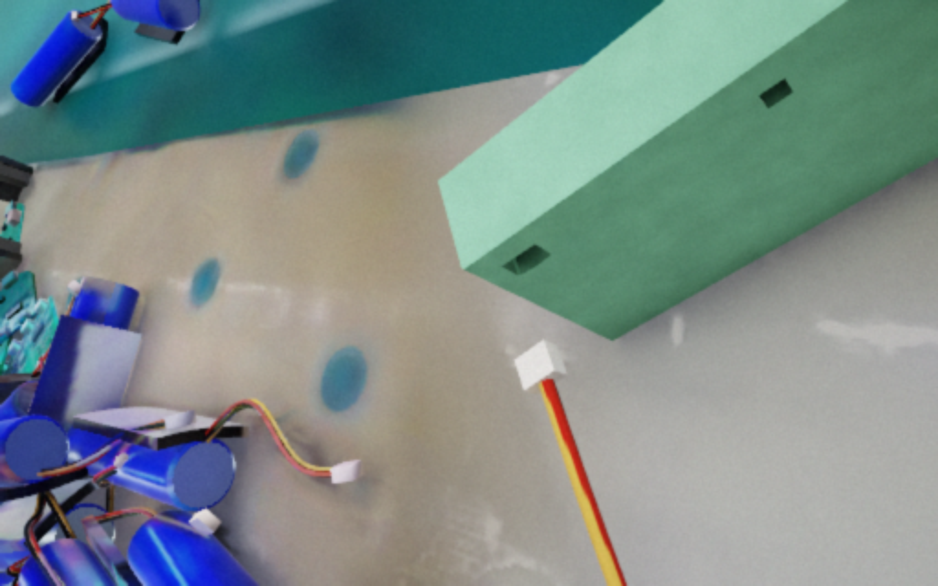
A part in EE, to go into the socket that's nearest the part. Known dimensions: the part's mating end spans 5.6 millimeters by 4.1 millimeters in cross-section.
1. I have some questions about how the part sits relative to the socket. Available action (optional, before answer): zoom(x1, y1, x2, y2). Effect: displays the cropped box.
zoom(310, 136, 760, 586)
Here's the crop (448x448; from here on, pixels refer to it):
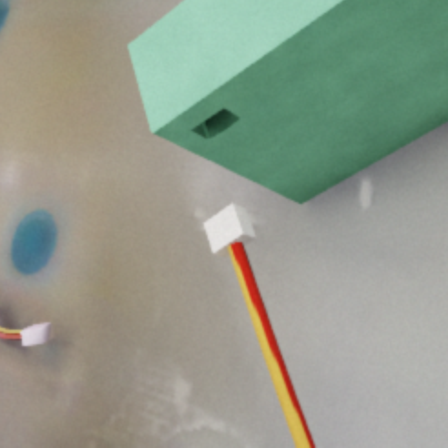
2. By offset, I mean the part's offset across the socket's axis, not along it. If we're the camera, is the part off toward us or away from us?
away from us
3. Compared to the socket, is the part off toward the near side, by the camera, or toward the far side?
Toward the far side, 1 mm.
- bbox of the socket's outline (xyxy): [191, 109, 239, 138]
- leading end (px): (225, 215)
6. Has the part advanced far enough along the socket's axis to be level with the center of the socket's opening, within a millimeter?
no
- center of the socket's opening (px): (216, 124)
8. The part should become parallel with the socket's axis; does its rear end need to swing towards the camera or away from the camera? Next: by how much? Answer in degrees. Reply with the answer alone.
away, 7 deg
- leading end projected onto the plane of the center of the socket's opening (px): (200, 134)
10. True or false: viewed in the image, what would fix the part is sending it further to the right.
True
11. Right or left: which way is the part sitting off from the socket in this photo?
left
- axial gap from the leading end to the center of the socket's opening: 14 mm
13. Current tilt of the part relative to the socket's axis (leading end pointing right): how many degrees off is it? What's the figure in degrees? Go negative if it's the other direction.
2
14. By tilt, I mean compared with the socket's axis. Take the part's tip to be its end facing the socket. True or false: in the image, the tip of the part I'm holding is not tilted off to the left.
True
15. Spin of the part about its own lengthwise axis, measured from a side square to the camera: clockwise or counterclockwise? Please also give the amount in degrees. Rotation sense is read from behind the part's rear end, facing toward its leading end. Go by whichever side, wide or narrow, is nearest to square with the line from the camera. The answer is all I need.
counterclockwise, 33 deg
